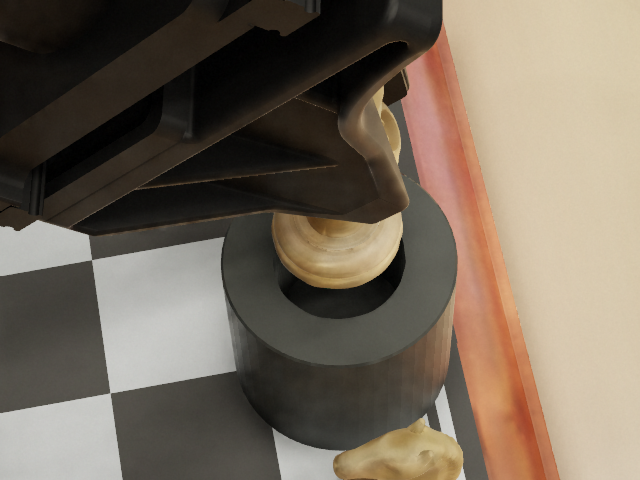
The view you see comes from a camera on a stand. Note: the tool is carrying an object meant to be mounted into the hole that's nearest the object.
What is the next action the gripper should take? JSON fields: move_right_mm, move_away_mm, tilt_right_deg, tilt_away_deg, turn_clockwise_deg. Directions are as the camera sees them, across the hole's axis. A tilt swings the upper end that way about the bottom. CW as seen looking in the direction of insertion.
{"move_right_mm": 0.3, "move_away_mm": -1.6, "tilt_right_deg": -1, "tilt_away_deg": 5, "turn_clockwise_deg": 0}
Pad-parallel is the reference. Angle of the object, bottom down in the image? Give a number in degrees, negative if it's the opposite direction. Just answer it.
0
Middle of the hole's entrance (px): (339, 258)
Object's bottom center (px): (336, 230)
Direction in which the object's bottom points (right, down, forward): [0.00, 0.39, 0.92]
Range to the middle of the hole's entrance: 44.6 cm
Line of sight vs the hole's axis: 27°
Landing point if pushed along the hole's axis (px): (337, 252)
